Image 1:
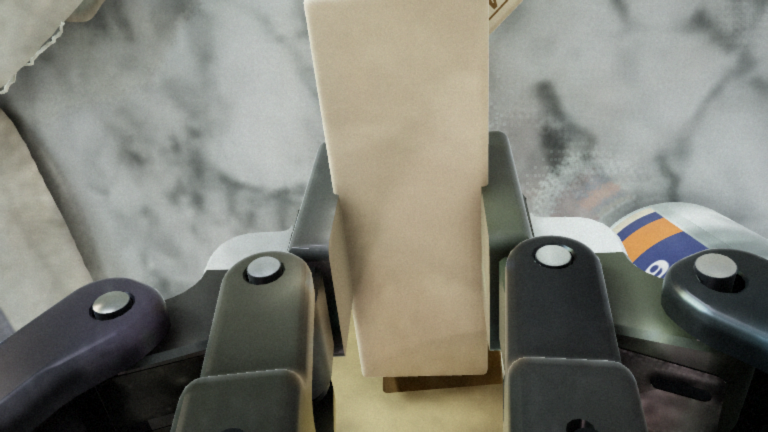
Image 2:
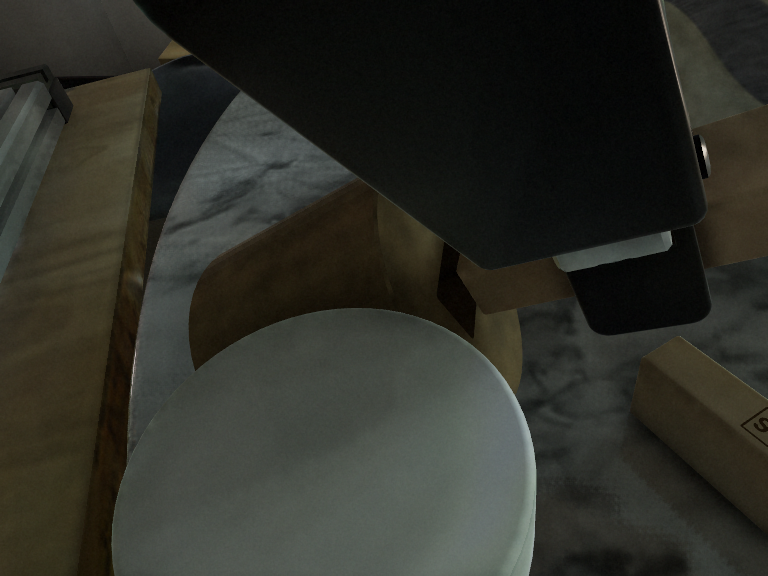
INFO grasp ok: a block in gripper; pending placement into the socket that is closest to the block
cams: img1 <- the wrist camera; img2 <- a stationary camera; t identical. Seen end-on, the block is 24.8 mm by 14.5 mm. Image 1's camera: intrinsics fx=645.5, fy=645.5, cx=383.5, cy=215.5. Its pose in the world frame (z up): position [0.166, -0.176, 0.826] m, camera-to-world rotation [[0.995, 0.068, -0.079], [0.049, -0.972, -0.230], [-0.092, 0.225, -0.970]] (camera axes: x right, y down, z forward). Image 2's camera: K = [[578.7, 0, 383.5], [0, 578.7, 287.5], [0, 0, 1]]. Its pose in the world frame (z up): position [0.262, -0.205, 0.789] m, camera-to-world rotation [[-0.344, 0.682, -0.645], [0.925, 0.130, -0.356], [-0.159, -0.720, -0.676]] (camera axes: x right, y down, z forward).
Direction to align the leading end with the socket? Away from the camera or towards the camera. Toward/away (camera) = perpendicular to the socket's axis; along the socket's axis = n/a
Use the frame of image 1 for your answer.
away
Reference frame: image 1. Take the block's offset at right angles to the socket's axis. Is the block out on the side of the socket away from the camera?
No
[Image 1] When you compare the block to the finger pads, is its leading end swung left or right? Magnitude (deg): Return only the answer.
0°
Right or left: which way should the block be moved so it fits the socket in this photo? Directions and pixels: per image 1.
right
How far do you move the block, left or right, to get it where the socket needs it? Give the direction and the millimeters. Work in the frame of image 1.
3.4 mm right
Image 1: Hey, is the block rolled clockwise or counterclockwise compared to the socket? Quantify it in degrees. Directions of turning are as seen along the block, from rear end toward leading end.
clockwise, 1°
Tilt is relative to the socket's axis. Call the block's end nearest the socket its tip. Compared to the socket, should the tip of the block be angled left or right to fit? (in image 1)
Right.
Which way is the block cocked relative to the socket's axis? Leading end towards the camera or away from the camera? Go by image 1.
towards
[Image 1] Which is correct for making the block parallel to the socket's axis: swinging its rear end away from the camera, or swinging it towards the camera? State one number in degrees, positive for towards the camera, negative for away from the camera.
5
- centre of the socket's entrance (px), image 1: (442, 358)
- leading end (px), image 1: (424, 350)
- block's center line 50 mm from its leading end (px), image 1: (408, 135)
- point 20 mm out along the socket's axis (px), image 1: (430, 294)
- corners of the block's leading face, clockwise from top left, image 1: (367, 327), (482, 324), (487, 376), (362, 379)
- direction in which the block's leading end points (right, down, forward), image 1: [0.09, 0.82, 0.57]
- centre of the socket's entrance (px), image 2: (459, 278)
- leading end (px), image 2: (476, 256)
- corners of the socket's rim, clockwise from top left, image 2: (447, 221), (479, 263), (473, 340), (436, 297)
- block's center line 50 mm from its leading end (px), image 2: (727, 188)
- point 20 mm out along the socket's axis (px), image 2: (541, 246)
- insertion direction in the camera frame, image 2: [-0.79, 0.33, 0.51]
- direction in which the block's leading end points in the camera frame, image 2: [-0.83, 0.22, 0.52]
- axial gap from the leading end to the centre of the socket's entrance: 5.2 mm
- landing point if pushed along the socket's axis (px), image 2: (456, 264)
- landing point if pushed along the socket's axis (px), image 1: (427, 366)
